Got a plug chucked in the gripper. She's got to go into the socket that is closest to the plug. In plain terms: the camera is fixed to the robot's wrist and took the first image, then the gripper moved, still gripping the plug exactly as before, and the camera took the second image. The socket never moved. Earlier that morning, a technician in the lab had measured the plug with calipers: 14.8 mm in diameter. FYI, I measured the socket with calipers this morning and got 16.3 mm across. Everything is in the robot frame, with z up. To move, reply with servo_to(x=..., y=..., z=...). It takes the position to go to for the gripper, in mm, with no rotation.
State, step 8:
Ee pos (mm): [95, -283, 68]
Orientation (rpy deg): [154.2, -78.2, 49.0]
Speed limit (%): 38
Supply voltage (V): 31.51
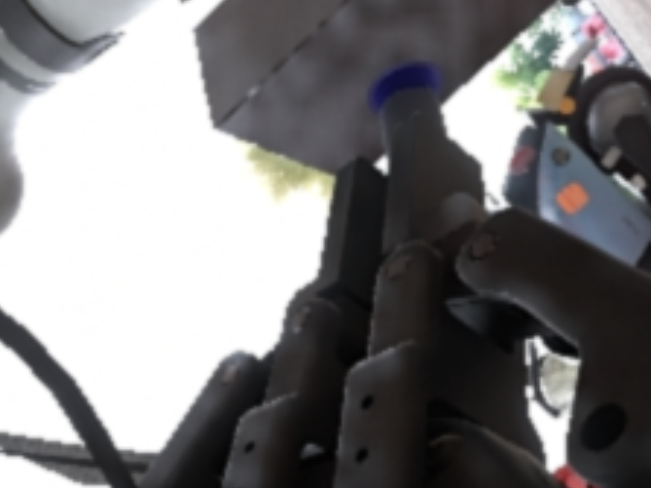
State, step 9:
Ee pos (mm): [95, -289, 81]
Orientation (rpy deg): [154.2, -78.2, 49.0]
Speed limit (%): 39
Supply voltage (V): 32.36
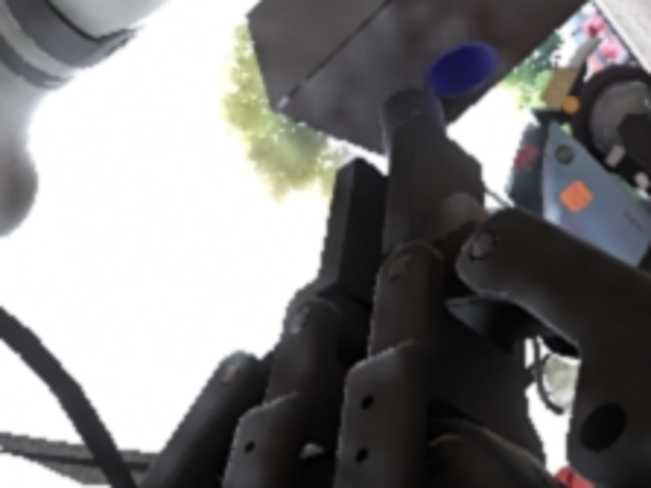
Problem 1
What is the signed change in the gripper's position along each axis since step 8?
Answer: [0, -6, 13]
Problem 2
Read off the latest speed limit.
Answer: 39%
